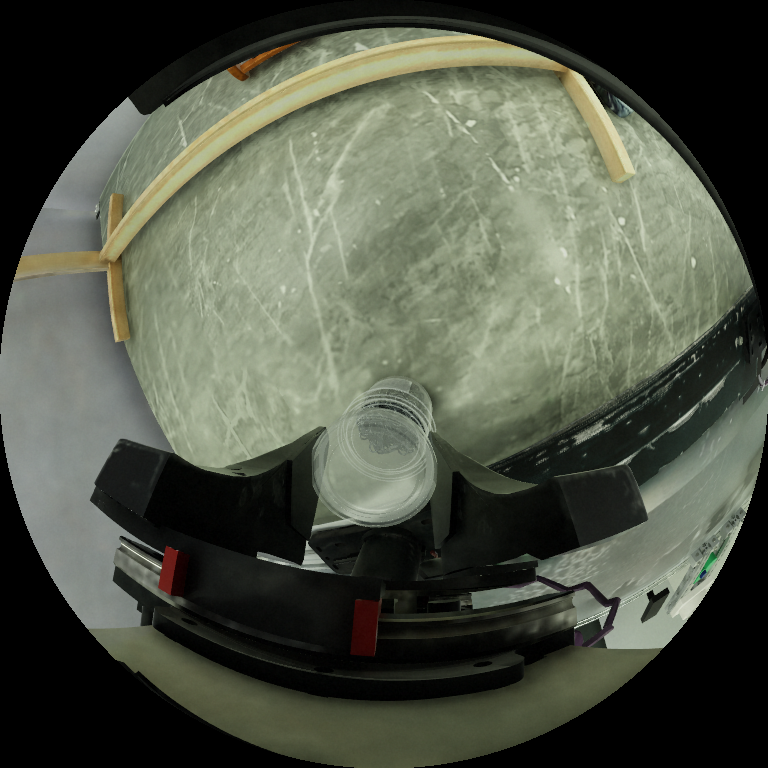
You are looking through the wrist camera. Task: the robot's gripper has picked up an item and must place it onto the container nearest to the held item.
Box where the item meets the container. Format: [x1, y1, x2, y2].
[290, 310, 490, 510]
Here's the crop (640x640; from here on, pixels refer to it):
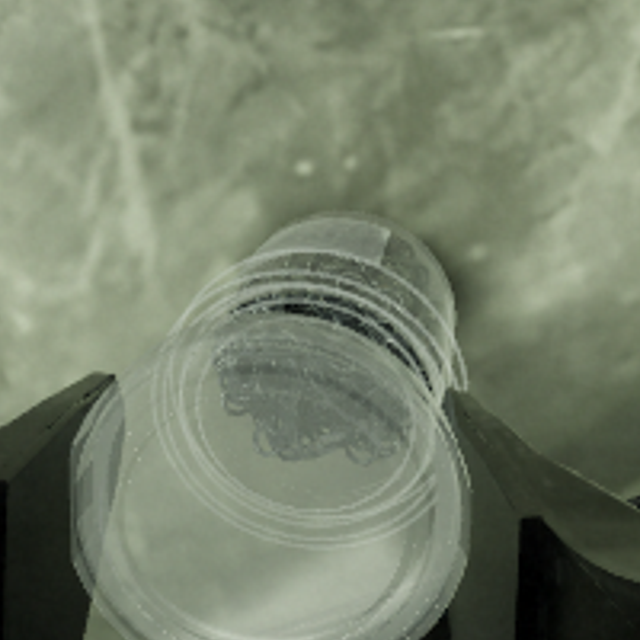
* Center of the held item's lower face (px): (269, 498)
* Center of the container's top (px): (302, 422)
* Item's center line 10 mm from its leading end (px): (264, 526)
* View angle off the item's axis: 24 deg
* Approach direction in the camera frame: [0.20, -0.29, 0.94]
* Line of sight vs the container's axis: 31 deg
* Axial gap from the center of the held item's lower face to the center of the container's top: 28.9 mm
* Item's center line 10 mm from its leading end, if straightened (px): (254, 536)
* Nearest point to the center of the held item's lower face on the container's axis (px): (266, 512)
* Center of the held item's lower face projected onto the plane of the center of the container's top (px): (305, 410)
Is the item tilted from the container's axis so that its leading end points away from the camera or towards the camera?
Away
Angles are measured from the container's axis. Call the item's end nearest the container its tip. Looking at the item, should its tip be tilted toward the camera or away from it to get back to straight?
toward
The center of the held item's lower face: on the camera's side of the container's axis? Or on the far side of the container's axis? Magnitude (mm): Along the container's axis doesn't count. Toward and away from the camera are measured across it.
2.8 mm to the camera's side
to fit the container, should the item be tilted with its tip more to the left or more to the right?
right
